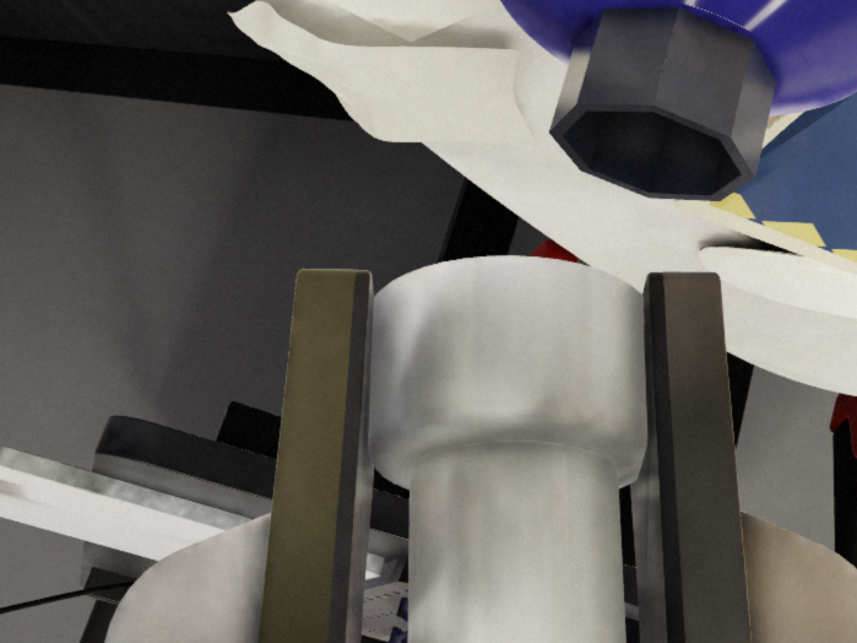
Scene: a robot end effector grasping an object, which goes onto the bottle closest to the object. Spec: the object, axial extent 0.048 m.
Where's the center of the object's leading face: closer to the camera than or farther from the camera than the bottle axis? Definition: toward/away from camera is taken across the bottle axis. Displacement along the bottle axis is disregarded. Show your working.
Leading end at (510, 316), bottle at (650, 155)
Gap along the axis ≈ 22.4 mm
Pushed straight on, it lands at (568, 121)
Its miss has a component of 10.6 px closer to the camera
Scale that way ≈ 4.05 px/mm
Offset = 10.6 / 4.05 = 2.6 mm
Final answer: Closer
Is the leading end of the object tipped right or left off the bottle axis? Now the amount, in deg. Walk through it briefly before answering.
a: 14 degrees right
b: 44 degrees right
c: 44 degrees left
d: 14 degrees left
Leading end at (510, 316)
20 mm back along its center line: (507, 516)
If it were straight, that would be at (452, 514)
The difference has a component of 53.3 px right
At about 10.81 px/mm, that's 53.3 / 10.81 = 4.9 mm
Its tail end leans asin(4.9 / 20) = 14° that way, so its leading end points left
Final answer: d
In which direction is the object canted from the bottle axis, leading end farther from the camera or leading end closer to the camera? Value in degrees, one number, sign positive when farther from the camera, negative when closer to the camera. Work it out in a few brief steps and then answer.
If it were straight, the object would be seen about 73° from end-on
It's seen about 66° from end-on
Its tail end leans 73 - 66 = 7° closer to the camera, so its leading end points farther from the camera
Final answer: 7
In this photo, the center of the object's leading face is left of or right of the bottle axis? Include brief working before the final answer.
Leading end at (510, 316), bottle at (650, 155)
Gap along the axis ≈ 22.4 mm
Pushed straight on, it lands at (568, 121)
Its miss has a component of 88.8 px left
Scale that way ≈ 9.35 px/mm
Offset = 88.8 / 9.35 = 9.5 mm
Final answer: Left
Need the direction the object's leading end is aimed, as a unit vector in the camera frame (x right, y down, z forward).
[-0.02, -0.87, 0.50]
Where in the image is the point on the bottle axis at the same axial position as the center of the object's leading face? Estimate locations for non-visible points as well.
(600, 349)
